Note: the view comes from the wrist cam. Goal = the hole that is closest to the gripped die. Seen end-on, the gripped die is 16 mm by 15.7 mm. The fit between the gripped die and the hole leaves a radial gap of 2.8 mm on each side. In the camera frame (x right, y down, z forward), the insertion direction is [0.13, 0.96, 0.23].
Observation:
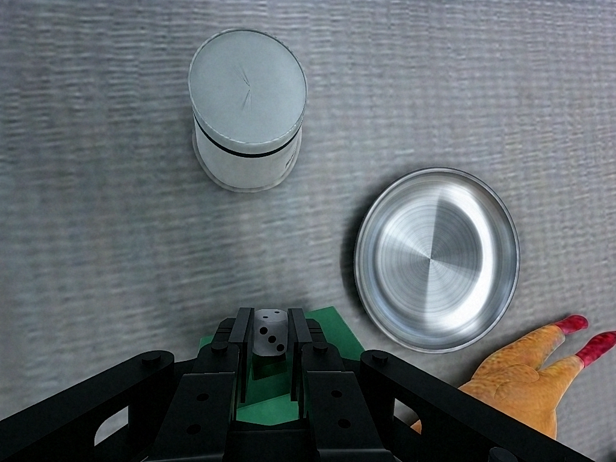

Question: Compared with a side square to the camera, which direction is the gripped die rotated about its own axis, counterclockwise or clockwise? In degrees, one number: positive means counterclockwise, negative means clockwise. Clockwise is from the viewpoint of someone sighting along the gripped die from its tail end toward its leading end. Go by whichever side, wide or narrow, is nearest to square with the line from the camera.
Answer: 8
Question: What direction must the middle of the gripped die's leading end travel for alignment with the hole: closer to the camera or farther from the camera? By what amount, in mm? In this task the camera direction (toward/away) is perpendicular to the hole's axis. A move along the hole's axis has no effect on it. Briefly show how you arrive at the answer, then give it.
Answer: Leading end at (268, 348), hole at (273, 360)
Gap along the axis ≈ 9.5 mm
Pushed straight in, it lands at (272, 365)
Its miss has a component of 5.2 px closer to the camera
Scale that way ≈ 1.34 px/mm
Offset = 5.2 / 1.34 = 3.9 mm
Answer: Farther, 3.9 mm
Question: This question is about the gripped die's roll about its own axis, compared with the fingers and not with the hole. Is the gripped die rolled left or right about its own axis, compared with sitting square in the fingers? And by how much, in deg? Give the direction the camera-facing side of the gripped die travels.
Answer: Right, 7 degrees
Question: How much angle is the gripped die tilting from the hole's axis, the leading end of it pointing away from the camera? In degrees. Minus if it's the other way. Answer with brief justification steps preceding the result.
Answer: Leading end at (268, 348)
10 mm back along its center line: (270, 327)
If it were straight, that would be at (265, 329)
The difference has a component of 1.1 px farther from the camera
At about 1.15 px/mm, that's 1.1 / 1.15 = 1.0 mm
Its tail end leans asin(1.0 / 10) = 6° that way, so its leading end points closer to the camera
Answer: -6
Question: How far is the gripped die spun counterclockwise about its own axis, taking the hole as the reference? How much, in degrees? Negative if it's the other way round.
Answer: 0
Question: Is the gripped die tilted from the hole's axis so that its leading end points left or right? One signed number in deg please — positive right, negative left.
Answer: -14
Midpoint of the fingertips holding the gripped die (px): (270, 334)
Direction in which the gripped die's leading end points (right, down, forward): [-0.09, 0.99, 0.09]
